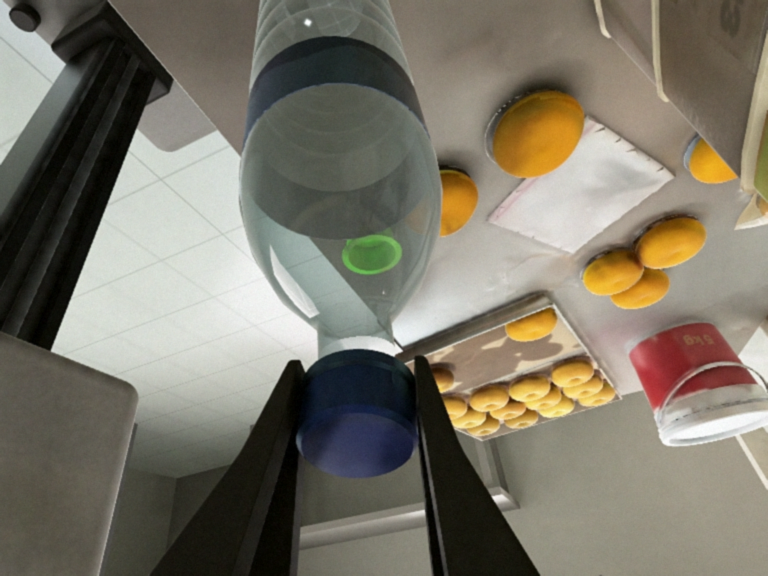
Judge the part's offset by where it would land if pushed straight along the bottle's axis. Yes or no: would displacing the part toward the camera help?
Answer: No
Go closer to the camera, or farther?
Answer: Farther.
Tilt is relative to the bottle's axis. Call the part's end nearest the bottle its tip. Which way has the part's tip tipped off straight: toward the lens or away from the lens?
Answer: Away from the lens, by 17°.
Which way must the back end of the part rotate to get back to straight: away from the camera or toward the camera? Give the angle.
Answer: Away from the camera, 17°
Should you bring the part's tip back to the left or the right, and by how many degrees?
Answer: The left, 5°
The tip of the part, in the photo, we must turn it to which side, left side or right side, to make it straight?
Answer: left
